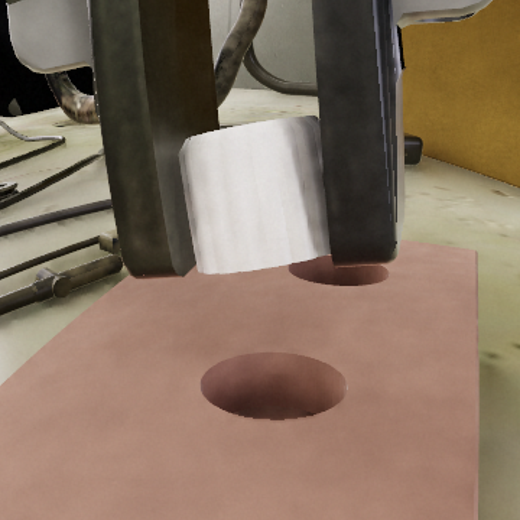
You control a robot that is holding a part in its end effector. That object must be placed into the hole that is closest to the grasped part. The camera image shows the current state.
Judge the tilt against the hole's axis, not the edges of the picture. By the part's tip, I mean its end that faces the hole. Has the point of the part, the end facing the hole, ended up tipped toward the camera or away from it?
Toward the camera
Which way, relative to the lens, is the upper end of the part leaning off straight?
Away from the lens
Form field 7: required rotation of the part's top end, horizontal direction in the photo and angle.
Right, 10°
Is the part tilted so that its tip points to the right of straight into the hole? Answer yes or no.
yes
